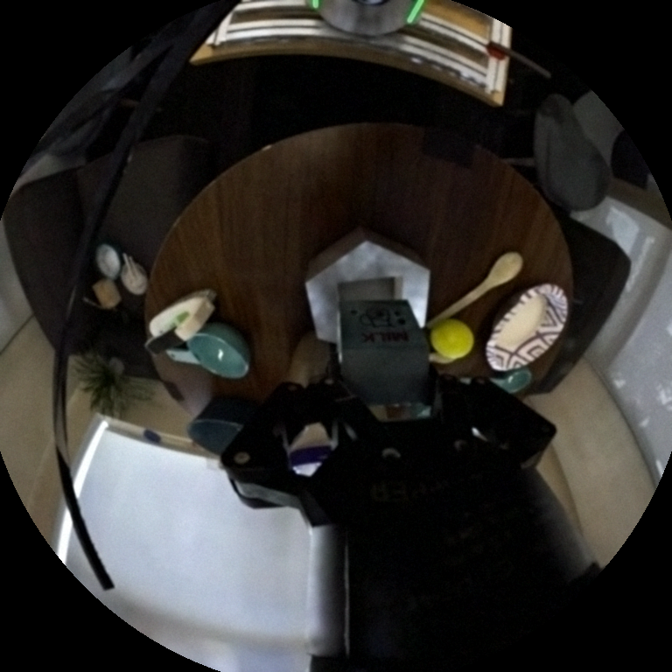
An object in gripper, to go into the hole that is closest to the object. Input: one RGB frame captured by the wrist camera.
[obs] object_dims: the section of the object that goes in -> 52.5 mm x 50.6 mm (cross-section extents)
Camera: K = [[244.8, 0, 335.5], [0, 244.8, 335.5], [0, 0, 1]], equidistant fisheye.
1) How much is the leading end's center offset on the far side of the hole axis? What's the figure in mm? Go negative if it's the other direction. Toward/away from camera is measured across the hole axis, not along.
-5
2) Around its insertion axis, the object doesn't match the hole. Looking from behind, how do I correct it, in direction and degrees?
Counter-clockwise by 7.2°
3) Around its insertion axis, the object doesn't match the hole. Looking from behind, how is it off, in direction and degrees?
Clockwise by 7.2°
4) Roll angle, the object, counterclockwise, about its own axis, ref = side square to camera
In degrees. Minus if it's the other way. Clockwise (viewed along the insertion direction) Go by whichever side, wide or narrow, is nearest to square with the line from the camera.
-14.9
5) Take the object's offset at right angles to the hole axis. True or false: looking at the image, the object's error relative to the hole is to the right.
False
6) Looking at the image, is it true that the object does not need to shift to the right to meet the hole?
No
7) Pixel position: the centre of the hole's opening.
(370, 306)
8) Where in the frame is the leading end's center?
(370, 325)
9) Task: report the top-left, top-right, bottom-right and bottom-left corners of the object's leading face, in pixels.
(337, 298), (407, 298), (397, 348), (337, 349)
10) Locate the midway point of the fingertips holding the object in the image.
(375, 363)
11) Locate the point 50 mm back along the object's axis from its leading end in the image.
(380, 373)
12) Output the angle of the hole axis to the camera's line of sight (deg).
35.3°
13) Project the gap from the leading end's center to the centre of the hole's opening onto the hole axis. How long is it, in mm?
32 mm
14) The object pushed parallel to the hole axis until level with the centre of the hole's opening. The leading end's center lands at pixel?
(365, 303)
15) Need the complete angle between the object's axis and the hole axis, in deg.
0.8°
